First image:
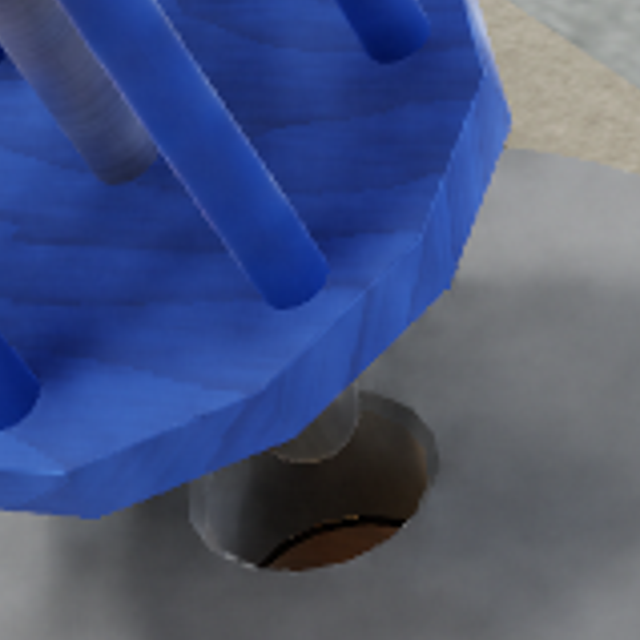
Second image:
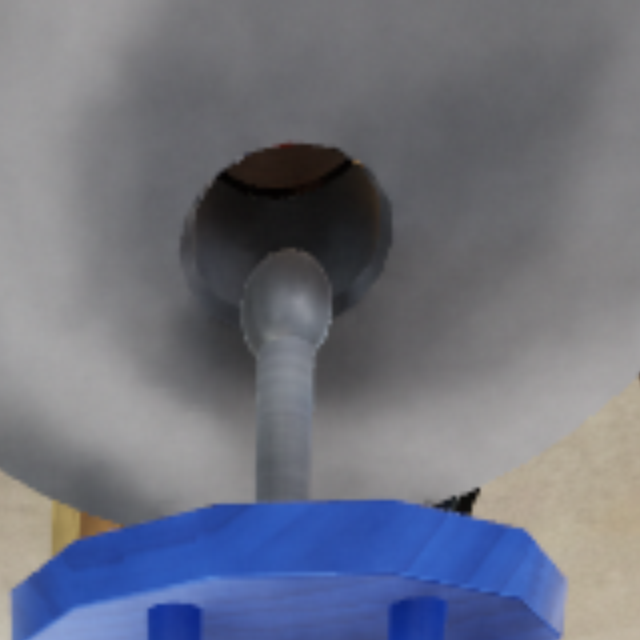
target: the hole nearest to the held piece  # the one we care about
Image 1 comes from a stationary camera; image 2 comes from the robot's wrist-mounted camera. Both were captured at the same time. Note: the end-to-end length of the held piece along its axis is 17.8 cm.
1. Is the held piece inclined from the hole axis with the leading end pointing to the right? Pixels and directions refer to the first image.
yes

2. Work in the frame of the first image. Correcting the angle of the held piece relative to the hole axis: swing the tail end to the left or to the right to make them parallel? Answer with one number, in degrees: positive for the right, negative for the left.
14

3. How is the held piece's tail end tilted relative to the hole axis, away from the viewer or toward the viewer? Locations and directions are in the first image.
toward

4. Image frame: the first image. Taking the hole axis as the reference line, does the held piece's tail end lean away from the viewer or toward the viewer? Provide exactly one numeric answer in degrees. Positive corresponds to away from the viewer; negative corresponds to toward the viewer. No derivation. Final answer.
-7

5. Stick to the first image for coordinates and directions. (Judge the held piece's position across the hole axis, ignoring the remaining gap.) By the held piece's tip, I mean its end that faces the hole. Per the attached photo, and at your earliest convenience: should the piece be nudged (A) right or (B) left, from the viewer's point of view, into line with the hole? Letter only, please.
B

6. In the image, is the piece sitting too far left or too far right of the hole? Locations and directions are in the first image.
Right
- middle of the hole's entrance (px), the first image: (312, 478)
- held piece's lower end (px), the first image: (326, 438)
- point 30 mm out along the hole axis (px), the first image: (218, 148)
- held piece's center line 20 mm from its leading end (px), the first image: (206, 268)
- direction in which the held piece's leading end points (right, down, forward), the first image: [0.42, 0.69, 0.59]
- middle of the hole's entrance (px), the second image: (285, 246)
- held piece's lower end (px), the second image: (287, 255)
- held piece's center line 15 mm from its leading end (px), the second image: (283, 456)
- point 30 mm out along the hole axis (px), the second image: (283, 586)
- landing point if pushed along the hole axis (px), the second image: (287, 226)
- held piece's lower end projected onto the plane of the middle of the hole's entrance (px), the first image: (334, 464)

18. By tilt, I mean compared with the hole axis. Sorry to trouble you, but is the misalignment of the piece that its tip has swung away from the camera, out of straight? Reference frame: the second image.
No

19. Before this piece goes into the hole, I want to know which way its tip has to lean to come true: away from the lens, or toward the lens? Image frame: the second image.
Away from the lens
